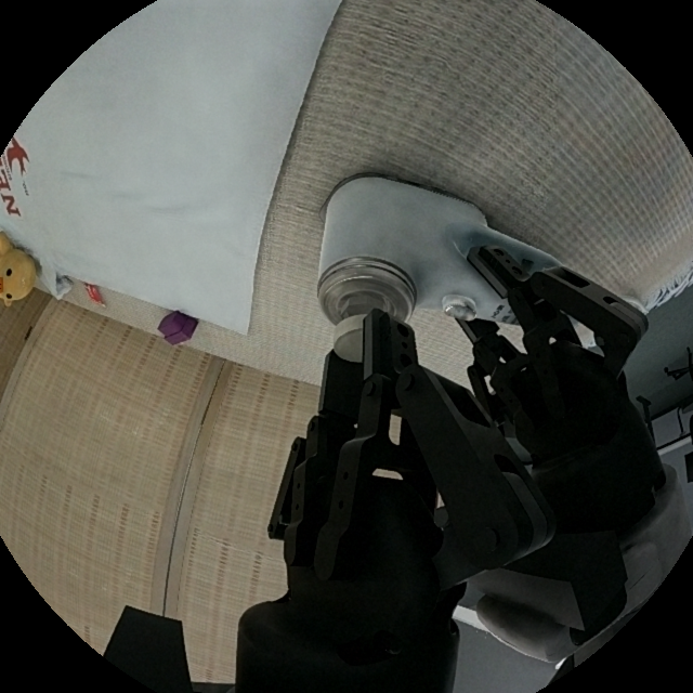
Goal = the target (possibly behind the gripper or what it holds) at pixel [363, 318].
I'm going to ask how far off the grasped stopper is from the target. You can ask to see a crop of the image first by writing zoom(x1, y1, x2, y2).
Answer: zoom(310, 270, 420, 380)
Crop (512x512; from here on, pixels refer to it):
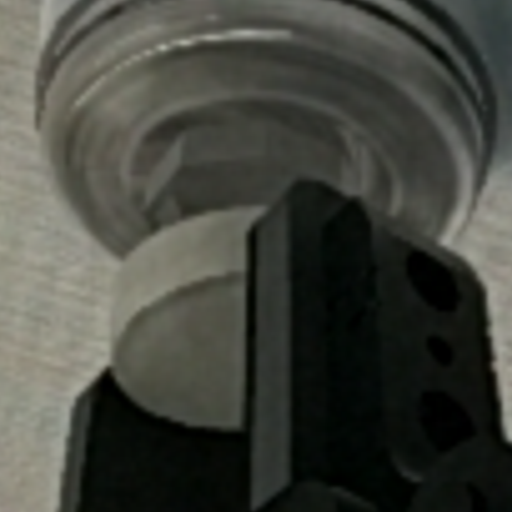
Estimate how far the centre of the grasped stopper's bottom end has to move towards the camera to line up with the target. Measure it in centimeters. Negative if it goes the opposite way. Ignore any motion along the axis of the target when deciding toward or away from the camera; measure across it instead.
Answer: 0.29
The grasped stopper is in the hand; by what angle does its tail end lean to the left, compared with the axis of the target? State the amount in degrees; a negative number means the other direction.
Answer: -11
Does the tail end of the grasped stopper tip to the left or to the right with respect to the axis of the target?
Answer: right
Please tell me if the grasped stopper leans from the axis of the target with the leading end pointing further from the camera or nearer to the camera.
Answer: further
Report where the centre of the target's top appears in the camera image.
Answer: (251, 228)
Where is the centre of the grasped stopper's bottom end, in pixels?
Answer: (243, 297)
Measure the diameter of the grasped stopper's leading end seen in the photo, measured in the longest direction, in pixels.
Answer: 269 px
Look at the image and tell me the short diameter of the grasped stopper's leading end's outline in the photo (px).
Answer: 164 px
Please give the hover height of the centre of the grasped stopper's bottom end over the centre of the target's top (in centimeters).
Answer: 0.76 cm
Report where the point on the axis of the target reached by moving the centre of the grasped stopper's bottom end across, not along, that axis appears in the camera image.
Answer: (244, 282)
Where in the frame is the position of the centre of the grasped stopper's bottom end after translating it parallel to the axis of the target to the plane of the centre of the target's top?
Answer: (250, 244)
